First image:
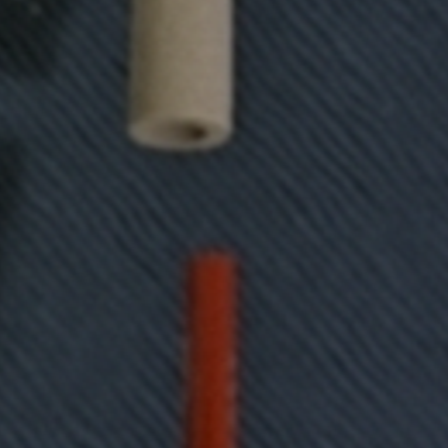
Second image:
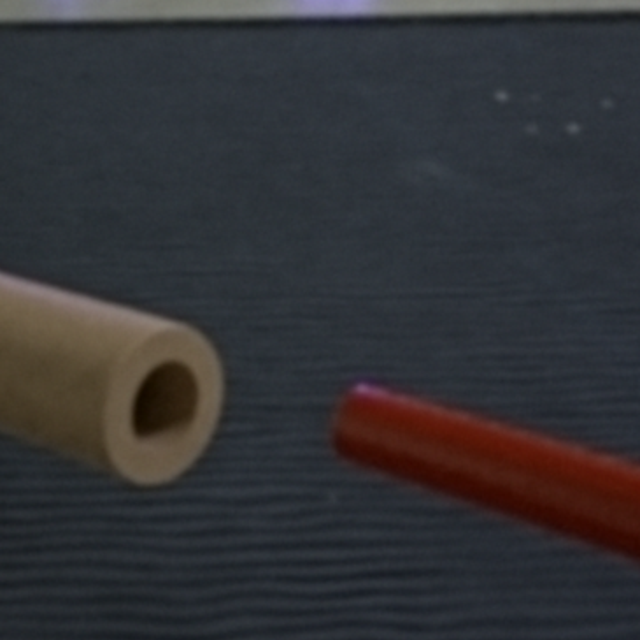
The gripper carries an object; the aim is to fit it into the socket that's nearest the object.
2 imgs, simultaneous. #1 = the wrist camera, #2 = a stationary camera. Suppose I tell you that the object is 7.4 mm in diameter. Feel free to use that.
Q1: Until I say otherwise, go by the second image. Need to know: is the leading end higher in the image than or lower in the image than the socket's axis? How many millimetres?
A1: higher, 3.9 mm
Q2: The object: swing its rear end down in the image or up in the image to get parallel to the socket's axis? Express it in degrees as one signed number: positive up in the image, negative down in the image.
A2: 0
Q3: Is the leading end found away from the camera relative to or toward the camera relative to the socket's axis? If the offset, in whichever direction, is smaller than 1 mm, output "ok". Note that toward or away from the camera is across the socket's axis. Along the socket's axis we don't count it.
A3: away
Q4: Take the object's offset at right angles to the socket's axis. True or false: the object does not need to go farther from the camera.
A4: True
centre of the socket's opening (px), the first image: (179, 133)
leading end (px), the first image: (210, 259)
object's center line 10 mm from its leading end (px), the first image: (210, 323)
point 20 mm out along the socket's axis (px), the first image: (177, 254)
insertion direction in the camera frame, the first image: [0.01, -0.96, 0.28]
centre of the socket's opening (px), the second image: (165, 405)
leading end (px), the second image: (356, 424)
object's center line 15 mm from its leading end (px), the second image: (490, 466)
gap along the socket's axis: 20.9 mm
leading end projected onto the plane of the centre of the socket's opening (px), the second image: (200, 375)
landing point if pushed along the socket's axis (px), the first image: (211, 132)
